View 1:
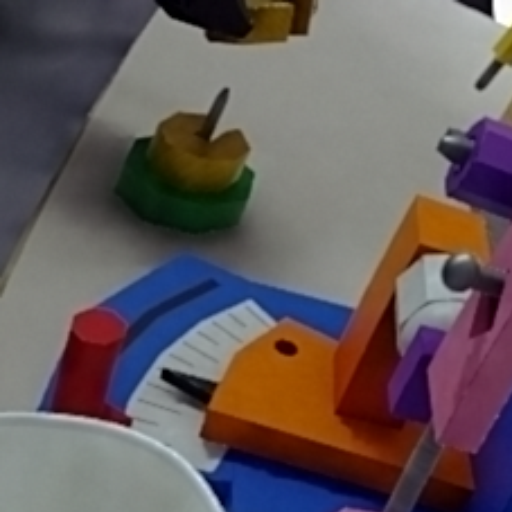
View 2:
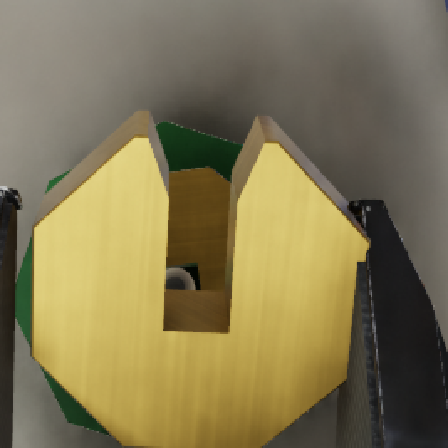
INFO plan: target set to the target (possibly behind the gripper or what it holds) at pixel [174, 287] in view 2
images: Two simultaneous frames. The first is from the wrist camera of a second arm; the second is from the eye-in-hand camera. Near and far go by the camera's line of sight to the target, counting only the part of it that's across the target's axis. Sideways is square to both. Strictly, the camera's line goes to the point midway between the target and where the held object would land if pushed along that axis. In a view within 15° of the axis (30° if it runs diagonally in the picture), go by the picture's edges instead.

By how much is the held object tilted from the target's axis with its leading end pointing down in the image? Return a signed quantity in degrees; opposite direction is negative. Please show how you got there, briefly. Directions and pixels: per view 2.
Leading end at [195, 261]
10 mm back along its center line: [197, 291]
If it were straight, that would be at [195, 258]
The difference has a component of 32.8 px down in the image
At about 9.1 px/mm, that's 32.8 / 9.1 = 3.6 mm
Its tail end leans asin(3.6 / 10) = 21° that way, so its leading end points up in the image
Answer: -21

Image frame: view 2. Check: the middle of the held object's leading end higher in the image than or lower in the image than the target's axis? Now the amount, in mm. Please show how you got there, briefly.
Leading end at [195, 261], target at [174, 287]
Gap along the axis ≈ 23.5 mm
Pushed straight on, it lands at [196, 268]
Its miss has a component of 19.1 px up in the image
Scale that way ≈ 7.26 px/mm
Offset = 19.1 / 7.26 = 2.6 mm
Answer: Higher, 2.6 mm
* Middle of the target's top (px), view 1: [225, 90]
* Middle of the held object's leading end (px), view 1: [255, 35]
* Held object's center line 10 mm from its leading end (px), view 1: [260, 7]
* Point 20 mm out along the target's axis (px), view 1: [250, 40]
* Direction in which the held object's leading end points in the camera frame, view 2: [0.03, -0.28, 0.96]
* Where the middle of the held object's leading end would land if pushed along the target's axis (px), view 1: [226, 95]

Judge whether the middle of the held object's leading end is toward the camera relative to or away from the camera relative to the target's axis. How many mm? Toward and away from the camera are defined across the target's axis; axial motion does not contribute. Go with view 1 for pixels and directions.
Toward, 3.8 mm

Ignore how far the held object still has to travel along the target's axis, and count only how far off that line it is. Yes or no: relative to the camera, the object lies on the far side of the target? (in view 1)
No
